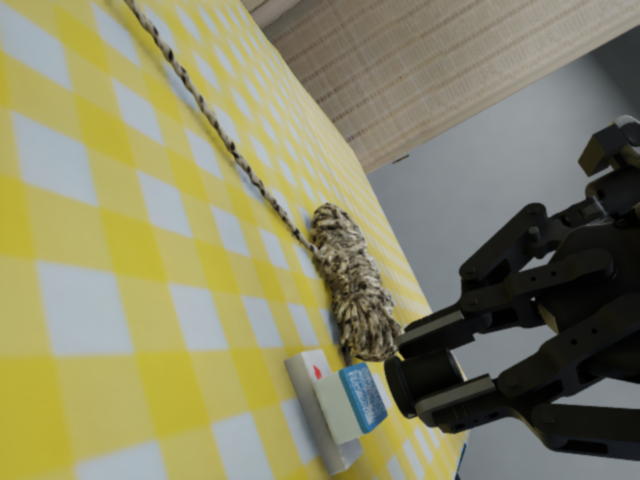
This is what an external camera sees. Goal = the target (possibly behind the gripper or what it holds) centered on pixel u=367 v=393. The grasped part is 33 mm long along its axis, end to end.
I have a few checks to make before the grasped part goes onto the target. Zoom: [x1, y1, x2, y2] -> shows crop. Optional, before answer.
[290, 290, 480, 480]
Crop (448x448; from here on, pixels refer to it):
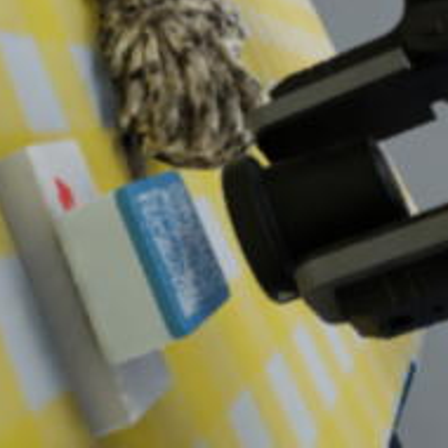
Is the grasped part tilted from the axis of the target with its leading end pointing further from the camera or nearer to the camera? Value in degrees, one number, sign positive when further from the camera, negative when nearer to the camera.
-1
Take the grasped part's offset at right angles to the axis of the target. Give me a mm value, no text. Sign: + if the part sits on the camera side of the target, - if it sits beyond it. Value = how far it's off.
-5.5
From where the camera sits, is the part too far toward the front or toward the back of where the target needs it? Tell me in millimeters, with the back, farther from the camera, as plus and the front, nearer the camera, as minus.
+5.5 mm
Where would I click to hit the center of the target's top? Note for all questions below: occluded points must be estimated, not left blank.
[183, 243]
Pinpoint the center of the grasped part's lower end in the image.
[250, 233]
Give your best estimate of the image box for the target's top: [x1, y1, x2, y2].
[125, 166, 234, 338]
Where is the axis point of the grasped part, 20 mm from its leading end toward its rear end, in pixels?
[335, 201]
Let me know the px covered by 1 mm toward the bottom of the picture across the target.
4.9
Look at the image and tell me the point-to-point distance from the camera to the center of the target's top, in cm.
24.0 cm
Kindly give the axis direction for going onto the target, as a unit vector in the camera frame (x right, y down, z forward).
[-0.86, 0.46, 0.24]
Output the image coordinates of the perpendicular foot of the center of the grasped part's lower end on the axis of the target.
[238, 220]
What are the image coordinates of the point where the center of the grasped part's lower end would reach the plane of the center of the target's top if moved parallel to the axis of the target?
[196, 255]
